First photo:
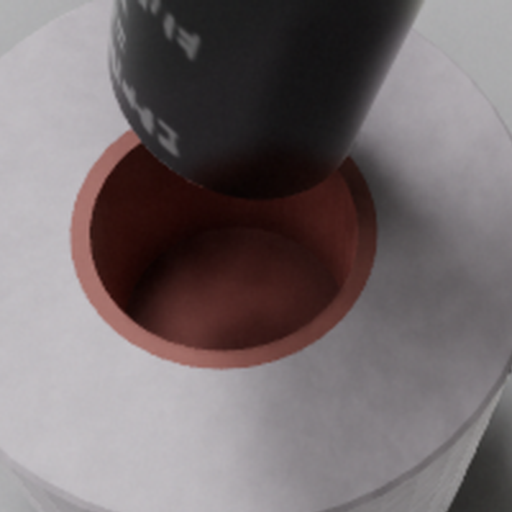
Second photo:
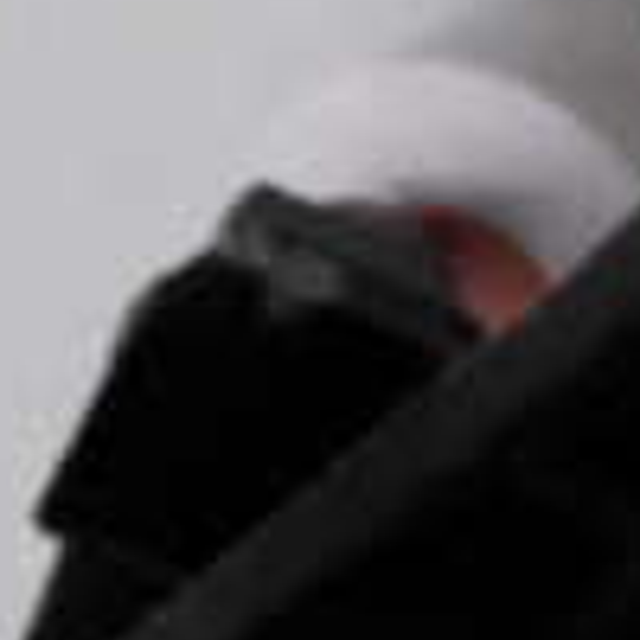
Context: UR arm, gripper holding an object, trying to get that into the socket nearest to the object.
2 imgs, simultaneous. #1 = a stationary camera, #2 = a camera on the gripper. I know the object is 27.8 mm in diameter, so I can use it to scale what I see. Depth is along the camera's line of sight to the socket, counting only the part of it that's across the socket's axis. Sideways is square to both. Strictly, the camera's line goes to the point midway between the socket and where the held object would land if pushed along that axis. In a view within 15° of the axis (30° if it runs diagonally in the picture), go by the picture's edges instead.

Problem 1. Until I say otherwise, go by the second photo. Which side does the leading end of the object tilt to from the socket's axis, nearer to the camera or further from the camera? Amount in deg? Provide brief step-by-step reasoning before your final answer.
Leading end at (359, 300)
10 mm back along its center line: (332, 318)
If it were straight, that would be at (317, 329)
The difference has a component of 16.9 px nearer to the camera
At about 5.97 px/mm, that's 16.9 / 5.97 = 2.8 mm
Its tail end leans asin(2.8 / 10) = 16° that way, so its leading end points further from the camera
Answer: 16° further
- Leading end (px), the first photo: (236, 89)
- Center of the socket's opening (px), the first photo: (224, 229)
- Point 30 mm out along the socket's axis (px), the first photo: (195, 4)
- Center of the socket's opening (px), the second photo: (445, 329)
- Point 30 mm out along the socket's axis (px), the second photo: (323, 423)
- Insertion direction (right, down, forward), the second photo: [0.59, -0.30, 0.75]
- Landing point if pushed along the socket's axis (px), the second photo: (401, 271)
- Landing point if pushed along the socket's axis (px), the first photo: (242, 161)
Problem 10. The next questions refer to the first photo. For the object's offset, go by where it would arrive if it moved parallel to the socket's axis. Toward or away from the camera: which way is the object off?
Away from the camera
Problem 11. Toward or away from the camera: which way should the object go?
Toward the camera
